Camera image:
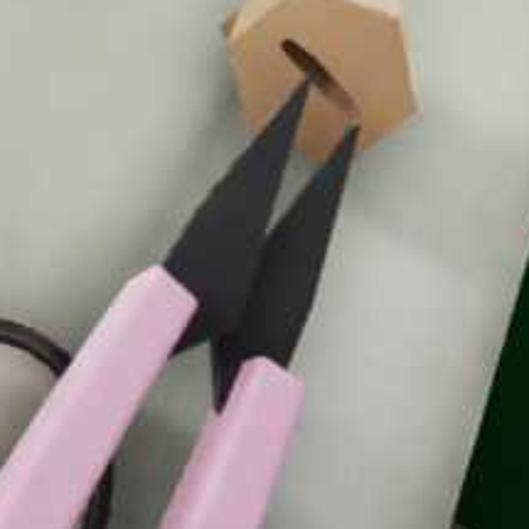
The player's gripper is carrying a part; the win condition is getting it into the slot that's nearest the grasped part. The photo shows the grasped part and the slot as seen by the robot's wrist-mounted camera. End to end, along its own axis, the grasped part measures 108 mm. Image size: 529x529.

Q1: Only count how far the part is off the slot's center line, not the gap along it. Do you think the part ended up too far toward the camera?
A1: No

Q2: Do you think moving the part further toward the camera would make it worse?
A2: No

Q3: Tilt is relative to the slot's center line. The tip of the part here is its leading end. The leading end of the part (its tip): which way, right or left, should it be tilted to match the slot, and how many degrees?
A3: Left, 16°

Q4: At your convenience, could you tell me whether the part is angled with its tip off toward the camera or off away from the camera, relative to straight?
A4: Toward

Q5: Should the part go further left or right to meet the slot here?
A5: left
